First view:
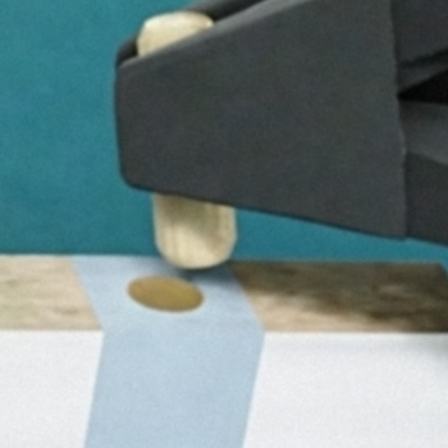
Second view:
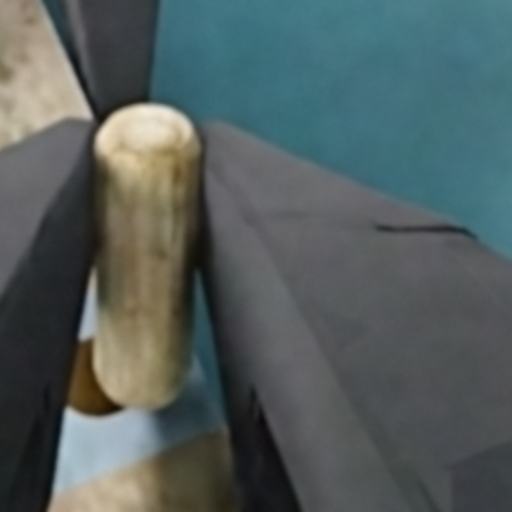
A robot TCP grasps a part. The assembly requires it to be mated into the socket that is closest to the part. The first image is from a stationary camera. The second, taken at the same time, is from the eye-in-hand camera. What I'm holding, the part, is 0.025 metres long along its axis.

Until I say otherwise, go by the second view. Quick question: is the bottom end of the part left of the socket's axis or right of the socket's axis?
right
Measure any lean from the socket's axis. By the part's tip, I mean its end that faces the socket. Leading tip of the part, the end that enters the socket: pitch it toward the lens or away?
Away
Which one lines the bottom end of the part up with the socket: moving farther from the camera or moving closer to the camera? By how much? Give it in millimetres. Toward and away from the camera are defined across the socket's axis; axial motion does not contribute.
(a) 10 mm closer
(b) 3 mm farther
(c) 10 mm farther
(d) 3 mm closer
b
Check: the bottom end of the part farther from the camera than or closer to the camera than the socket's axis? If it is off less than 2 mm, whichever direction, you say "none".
closer
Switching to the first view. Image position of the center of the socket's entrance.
[165, 294]
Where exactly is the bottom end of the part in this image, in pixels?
[197, 256]
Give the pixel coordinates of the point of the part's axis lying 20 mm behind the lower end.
[180, 68]
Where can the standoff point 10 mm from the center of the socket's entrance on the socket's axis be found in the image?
[177, 206]
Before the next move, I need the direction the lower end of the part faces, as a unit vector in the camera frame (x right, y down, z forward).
[0.08, 0.93, 0.36]
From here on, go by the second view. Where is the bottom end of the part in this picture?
[143, 380]
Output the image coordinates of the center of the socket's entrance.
[102, 374]
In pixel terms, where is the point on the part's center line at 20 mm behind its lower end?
[147, 182]
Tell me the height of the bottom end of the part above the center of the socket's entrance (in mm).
3 mm
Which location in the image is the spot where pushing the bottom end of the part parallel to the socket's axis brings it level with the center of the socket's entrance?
[147, 399]
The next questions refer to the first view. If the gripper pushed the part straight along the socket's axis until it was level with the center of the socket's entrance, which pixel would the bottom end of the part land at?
[193, 281]
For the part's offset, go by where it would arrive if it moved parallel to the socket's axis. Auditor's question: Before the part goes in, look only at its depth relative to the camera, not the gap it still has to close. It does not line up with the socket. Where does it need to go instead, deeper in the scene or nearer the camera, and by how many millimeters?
Nearer the camera, 4 mm
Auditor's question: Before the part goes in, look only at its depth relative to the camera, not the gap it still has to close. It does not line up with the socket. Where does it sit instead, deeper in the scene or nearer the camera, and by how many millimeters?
Deeper in the scene, 4 mm
